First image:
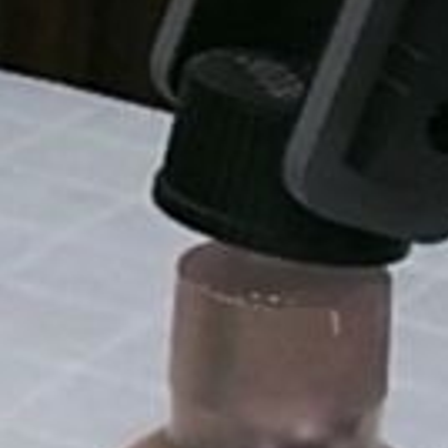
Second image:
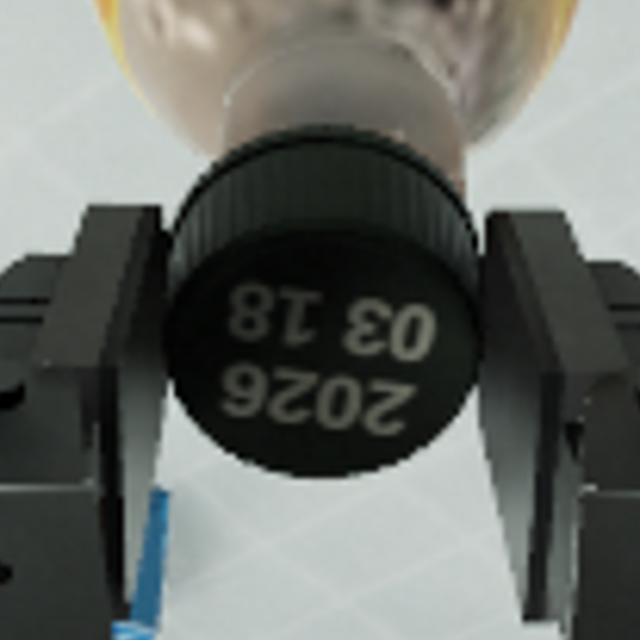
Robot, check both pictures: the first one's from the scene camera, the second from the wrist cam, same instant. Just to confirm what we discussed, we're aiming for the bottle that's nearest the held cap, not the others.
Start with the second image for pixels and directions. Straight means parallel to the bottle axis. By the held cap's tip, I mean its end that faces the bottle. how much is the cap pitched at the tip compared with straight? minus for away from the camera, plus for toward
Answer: -9°
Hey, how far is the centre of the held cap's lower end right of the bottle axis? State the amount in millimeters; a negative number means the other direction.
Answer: -2.0
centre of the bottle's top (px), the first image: (284, 272)
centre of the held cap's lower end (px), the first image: (280, 223)
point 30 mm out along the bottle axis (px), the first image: (304, 22)
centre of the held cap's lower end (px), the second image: (323, 262)
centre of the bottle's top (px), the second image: (342, 226)
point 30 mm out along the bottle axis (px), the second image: (349, 450)
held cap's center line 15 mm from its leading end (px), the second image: (323, 351)
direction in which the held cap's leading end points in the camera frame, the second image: [0.00, -0.41, 0.91]
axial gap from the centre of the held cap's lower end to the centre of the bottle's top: 5.3 mm
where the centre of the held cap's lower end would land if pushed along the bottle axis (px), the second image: (322, 227)
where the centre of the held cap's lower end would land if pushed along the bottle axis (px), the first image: (277, 266)
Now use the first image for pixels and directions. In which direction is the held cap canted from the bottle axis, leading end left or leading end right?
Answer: left
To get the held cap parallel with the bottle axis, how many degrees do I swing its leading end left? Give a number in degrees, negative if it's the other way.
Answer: -8
